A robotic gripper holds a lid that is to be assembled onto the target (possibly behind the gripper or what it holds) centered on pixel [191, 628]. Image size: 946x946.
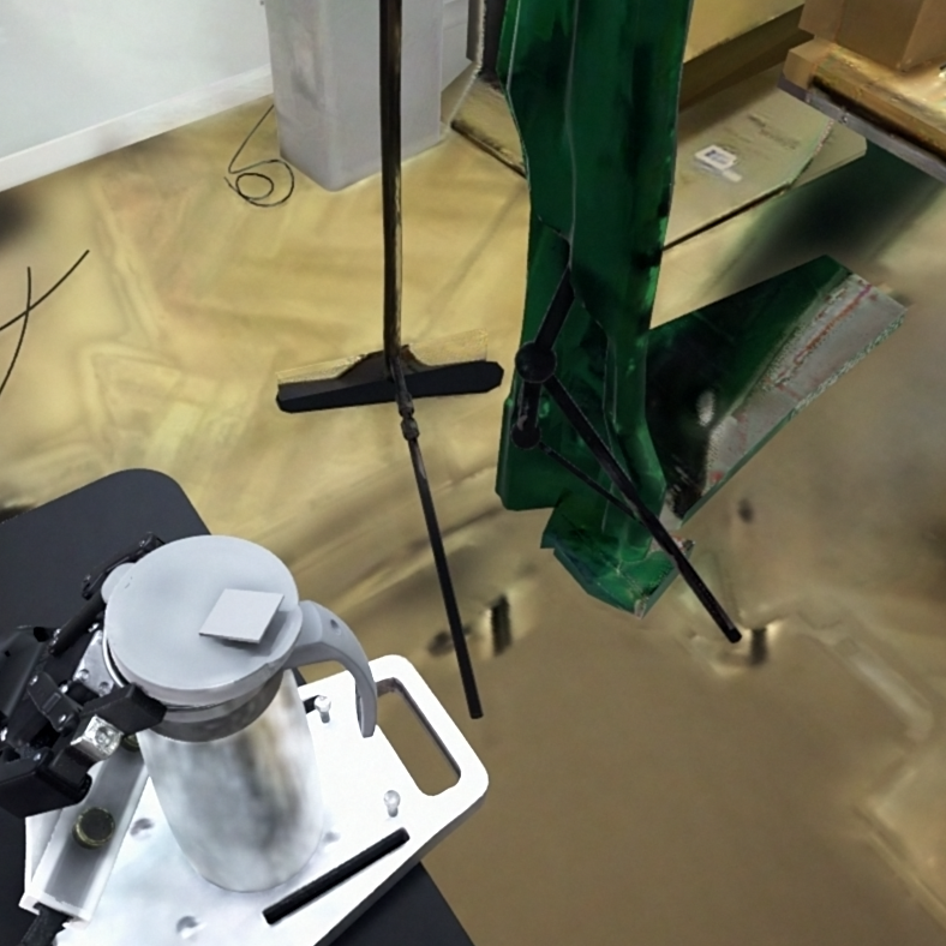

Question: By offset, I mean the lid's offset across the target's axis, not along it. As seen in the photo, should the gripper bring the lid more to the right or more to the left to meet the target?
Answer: It should bring it more to the left.
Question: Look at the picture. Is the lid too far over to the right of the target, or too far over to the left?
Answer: right
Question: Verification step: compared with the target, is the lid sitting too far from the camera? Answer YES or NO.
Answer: NO
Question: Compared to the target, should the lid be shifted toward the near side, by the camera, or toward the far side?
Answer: Toward the far side, 3.1 mm.
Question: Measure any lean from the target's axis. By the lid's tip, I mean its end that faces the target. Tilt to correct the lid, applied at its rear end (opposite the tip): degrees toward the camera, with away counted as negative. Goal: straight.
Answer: 4°
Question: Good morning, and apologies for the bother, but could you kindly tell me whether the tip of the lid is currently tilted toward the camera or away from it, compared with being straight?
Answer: Toward
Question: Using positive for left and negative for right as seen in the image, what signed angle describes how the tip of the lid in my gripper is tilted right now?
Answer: 3°
